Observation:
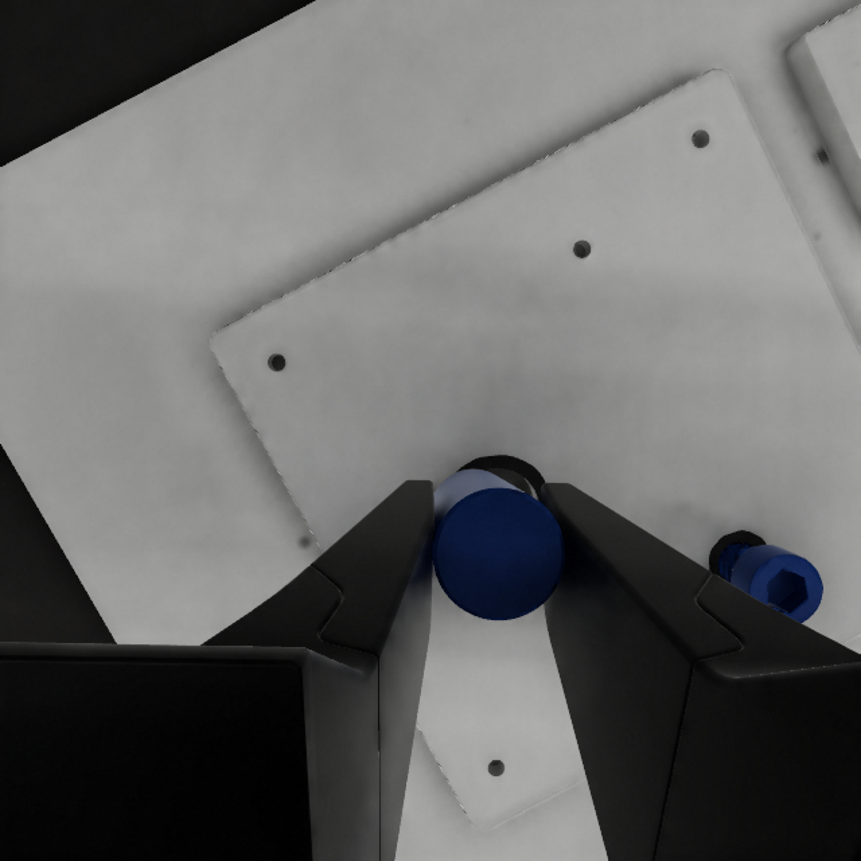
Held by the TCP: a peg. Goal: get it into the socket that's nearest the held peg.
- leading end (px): [473, 512]
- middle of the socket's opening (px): [496, 512]
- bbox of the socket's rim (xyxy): [451, 468, 540, 555]
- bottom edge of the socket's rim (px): [495, 556]
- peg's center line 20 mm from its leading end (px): [480, 524]
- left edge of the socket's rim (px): [451, 512]
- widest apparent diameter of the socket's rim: 89 px
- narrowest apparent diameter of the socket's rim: 86 px
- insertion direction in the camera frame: [-0.03, -0.07, 1.00]
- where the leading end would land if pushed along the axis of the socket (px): [471, 508]
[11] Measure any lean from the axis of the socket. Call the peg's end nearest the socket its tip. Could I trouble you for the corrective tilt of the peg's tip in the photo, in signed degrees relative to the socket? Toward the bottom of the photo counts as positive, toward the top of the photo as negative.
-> -5°
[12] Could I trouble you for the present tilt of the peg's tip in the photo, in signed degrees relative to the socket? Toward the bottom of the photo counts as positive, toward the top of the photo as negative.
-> +5°
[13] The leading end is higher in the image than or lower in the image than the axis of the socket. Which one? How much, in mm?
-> higher, 0.8 mm
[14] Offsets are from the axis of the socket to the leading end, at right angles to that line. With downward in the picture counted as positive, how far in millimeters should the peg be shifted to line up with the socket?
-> +0.8 mm
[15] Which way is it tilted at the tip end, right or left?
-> right
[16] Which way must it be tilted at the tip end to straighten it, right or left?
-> left
